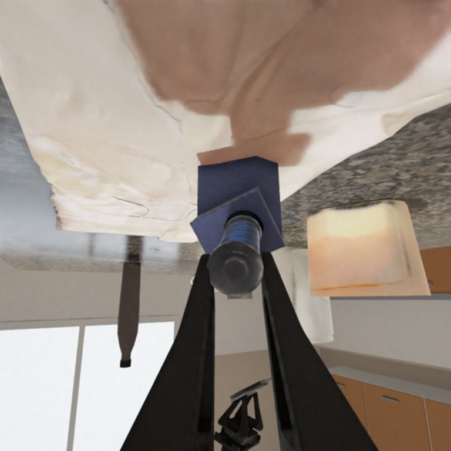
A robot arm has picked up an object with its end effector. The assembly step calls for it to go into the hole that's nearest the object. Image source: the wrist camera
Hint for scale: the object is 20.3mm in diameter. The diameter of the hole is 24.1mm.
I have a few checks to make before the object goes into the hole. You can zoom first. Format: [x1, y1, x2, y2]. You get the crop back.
[180, 190, 290, 300]
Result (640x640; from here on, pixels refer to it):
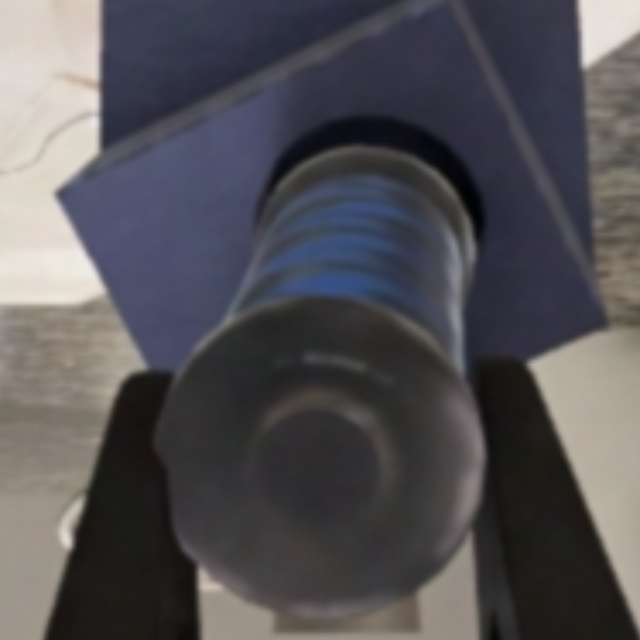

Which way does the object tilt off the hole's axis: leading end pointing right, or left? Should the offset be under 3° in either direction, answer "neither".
neither

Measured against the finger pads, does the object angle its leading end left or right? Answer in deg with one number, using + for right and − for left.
5

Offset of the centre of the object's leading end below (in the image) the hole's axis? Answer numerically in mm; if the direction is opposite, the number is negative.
-2.1

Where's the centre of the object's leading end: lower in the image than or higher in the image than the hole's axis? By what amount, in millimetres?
2.1 mm higher

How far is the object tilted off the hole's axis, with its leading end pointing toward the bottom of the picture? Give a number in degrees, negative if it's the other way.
1

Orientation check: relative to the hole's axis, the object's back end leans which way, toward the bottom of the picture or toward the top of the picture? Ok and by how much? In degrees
1° up

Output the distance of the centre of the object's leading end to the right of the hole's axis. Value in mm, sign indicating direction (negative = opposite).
0.6

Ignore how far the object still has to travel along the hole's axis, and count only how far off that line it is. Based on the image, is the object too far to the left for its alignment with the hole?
No

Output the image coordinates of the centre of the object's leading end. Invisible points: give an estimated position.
(364, 251)

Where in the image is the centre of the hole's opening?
(369, 229)

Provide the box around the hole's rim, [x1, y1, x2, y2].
[254, 114, 486, 340]

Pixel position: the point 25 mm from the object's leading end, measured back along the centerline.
(348, 323)

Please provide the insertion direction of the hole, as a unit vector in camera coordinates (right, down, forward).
[0.12, -0.22, 0.97]

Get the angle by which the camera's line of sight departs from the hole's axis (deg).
14

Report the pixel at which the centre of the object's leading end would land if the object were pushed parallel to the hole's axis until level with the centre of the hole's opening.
(375, 210)

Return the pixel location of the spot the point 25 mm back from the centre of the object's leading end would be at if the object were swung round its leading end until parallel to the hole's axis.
(344, 328)
